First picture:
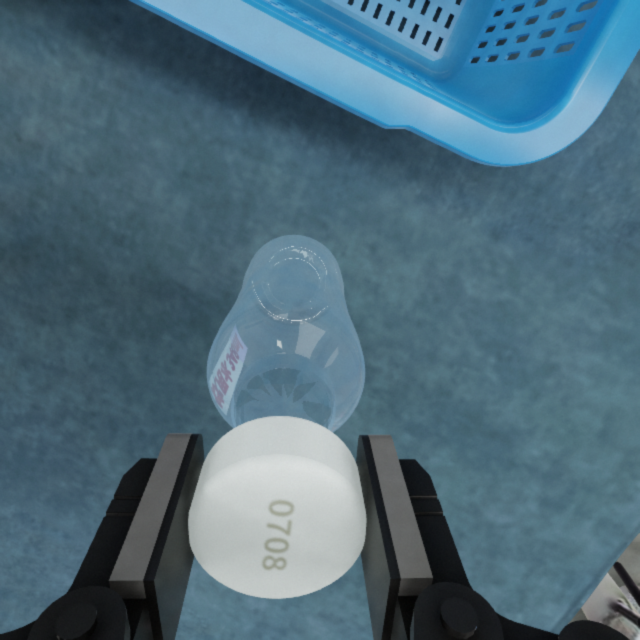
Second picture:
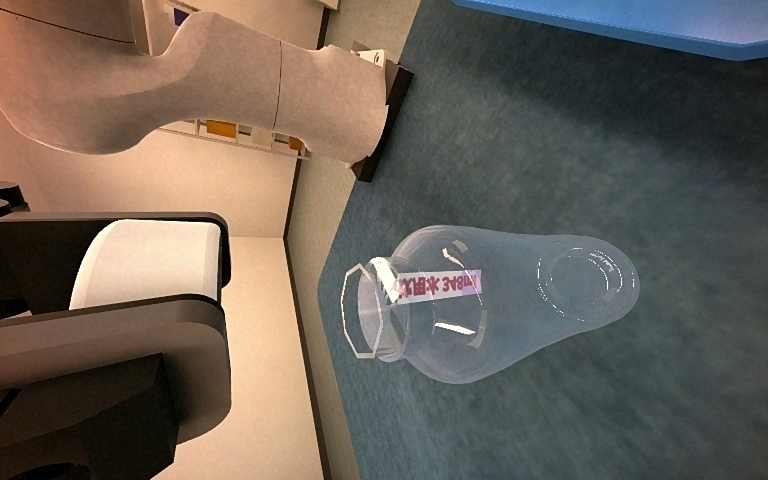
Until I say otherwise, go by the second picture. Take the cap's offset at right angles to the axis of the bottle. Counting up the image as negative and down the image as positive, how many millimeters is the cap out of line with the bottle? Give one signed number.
-6 mm
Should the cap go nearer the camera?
No
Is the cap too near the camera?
Yes
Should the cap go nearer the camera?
No
